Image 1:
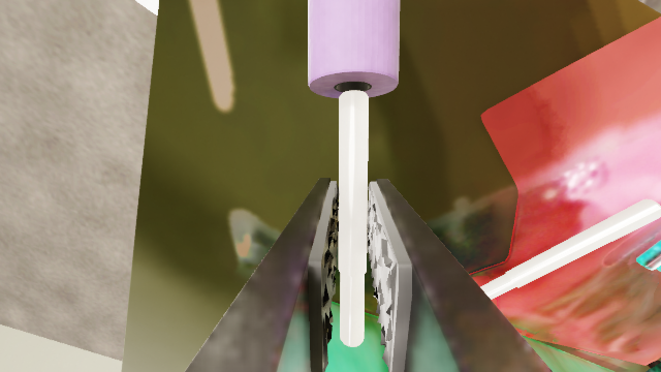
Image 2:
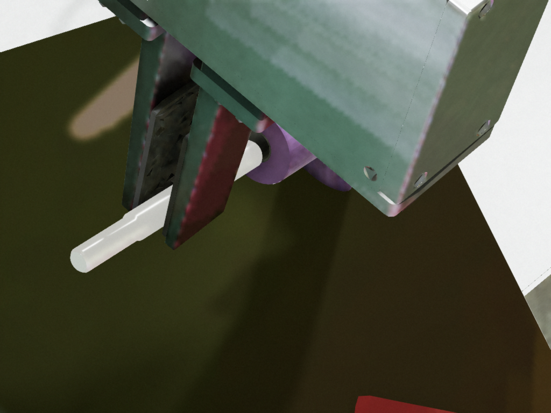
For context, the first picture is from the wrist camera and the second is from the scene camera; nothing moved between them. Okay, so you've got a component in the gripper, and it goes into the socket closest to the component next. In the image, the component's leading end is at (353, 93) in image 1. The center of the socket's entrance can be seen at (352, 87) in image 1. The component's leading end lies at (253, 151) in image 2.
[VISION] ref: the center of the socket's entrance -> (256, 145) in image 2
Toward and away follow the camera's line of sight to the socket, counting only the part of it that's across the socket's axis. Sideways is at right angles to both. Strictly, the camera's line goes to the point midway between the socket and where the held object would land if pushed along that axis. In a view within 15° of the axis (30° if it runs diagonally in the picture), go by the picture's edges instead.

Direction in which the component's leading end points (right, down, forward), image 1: [0.00, -1.00, -0.07]
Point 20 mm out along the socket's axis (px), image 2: (217, 170)
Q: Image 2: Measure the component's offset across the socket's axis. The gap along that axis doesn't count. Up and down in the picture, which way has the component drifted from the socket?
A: Down
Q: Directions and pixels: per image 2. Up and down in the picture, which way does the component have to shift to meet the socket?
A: Up
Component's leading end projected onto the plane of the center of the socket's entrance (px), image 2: (256, 150)
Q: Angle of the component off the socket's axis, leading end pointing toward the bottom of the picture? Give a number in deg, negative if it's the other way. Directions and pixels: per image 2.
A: 0
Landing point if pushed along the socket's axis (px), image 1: (353, 89)
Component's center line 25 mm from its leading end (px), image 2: (204, 182)
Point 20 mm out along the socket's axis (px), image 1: (352, 150)
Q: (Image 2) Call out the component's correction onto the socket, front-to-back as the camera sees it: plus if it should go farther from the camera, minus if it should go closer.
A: -1 mm
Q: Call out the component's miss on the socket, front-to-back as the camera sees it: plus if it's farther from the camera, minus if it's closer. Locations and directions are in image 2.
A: +1 mm
